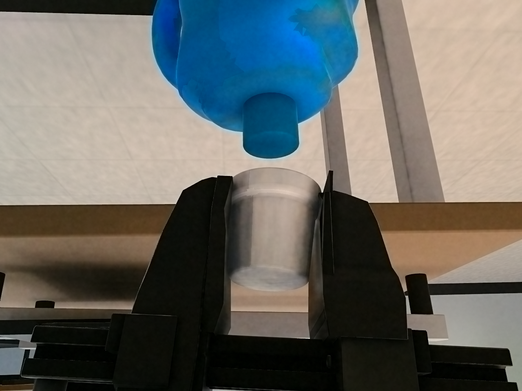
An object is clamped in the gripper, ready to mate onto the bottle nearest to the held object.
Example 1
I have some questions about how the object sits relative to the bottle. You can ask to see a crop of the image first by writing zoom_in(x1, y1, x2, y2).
zoom_in(150, 70, 420, 340)
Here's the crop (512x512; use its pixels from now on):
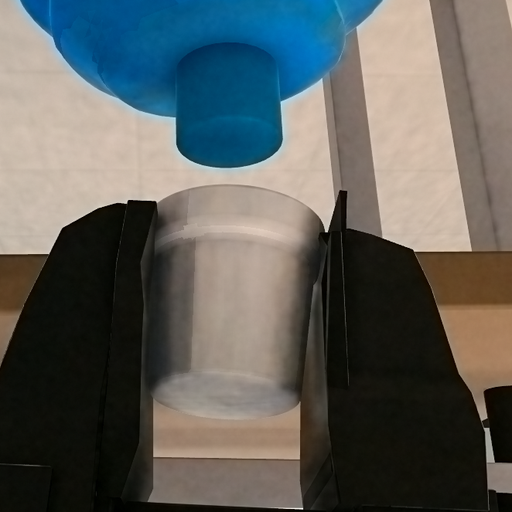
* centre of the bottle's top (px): [229, 145]
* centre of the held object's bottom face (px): [234, 230]
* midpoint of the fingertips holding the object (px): [233, 227]
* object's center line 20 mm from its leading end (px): [226, 369]
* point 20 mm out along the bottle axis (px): [235, 276]
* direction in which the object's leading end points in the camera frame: [0.07, -0.88, 0.47]
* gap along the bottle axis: 13.3 mm
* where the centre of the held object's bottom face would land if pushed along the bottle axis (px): [230, 145]
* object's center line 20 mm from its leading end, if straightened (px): [241, 373]
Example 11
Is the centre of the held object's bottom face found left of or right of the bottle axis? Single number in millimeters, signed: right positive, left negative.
0.1
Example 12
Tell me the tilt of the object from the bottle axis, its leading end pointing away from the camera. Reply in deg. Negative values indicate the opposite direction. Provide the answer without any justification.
6
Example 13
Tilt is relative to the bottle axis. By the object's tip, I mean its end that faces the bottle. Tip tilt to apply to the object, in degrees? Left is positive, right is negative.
+5°
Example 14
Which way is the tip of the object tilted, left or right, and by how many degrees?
Right, 5 degrees
